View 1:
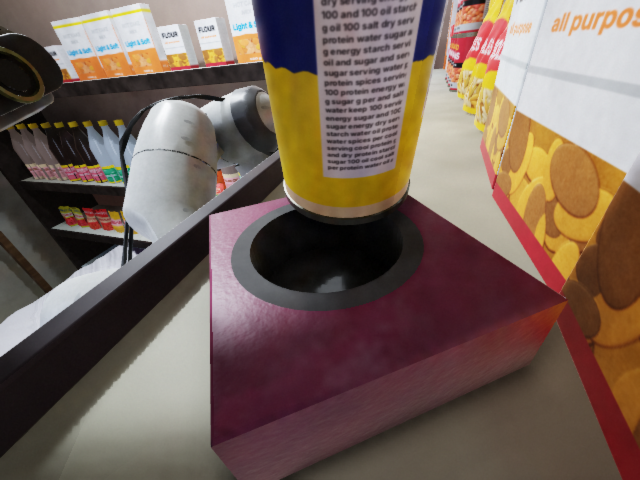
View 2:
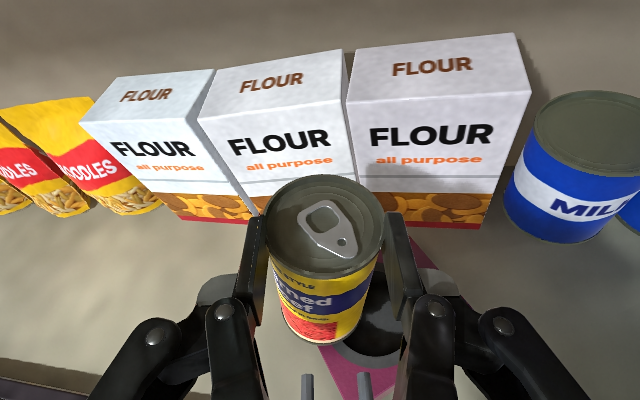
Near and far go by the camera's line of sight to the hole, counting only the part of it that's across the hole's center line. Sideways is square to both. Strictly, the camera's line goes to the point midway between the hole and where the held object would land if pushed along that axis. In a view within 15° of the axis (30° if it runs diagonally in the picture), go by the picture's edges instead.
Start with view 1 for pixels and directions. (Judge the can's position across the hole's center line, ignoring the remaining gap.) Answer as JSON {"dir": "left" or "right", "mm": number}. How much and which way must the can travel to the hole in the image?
{"dir": "left", "mm": 9.4}
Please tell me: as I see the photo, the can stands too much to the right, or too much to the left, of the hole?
Too much to the right
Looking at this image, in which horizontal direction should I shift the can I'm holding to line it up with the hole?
To the left.
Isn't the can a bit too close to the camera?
No
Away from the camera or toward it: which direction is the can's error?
Away from the camera.
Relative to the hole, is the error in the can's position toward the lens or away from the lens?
Away from the lens
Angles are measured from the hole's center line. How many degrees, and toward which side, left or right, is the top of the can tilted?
2 degrees, right
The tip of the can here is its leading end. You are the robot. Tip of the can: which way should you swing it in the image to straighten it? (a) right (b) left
a
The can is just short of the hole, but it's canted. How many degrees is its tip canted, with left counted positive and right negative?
+2°
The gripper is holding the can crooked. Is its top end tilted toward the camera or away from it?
toward
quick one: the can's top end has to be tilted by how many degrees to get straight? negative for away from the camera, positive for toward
-13°
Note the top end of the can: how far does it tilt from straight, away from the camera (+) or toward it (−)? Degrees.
-13°
